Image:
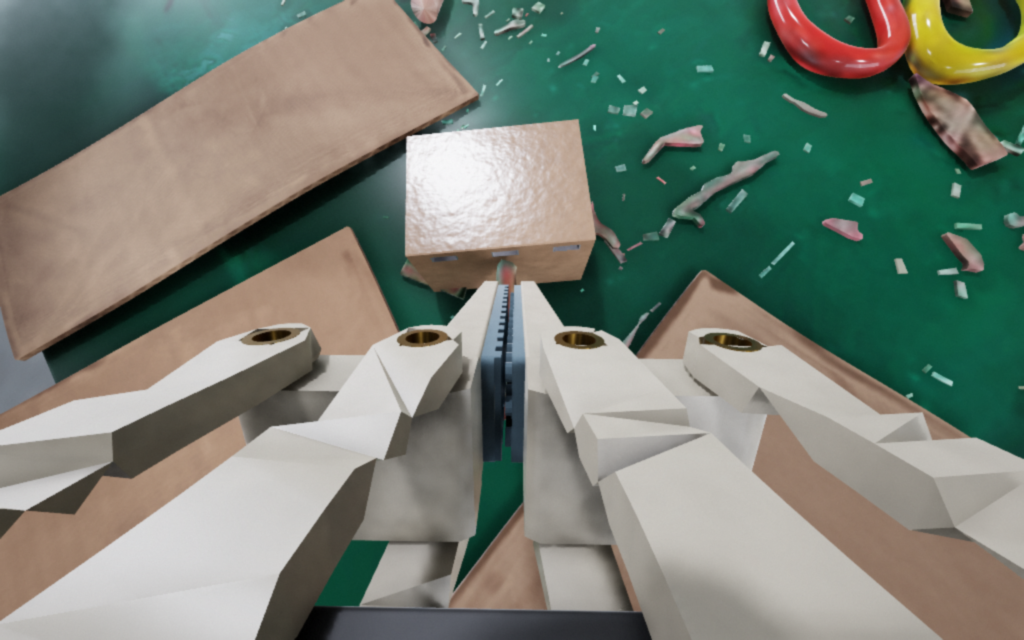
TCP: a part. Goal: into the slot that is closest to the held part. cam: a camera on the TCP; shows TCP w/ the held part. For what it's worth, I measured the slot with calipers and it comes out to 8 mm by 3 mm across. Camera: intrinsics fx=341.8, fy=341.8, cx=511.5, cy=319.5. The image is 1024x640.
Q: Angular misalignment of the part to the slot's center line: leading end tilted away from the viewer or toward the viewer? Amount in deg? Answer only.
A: toward, 1°

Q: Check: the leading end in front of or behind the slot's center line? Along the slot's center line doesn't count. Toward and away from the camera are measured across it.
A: behind

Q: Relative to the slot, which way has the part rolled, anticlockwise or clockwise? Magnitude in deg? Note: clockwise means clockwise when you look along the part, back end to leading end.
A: clockwise, 4°
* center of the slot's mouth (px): [505, 253]
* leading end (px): [505, 260]
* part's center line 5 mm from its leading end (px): [506, 274]
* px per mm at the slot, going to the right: 3.0
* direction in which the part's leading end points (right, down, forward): [-0.05, -0.97, 0.24]
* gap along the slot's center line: 1.5 mm
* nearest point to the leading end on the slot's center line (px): [505, 257]
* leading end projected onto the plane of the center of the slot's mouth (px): [505, 256]
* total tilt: 2°
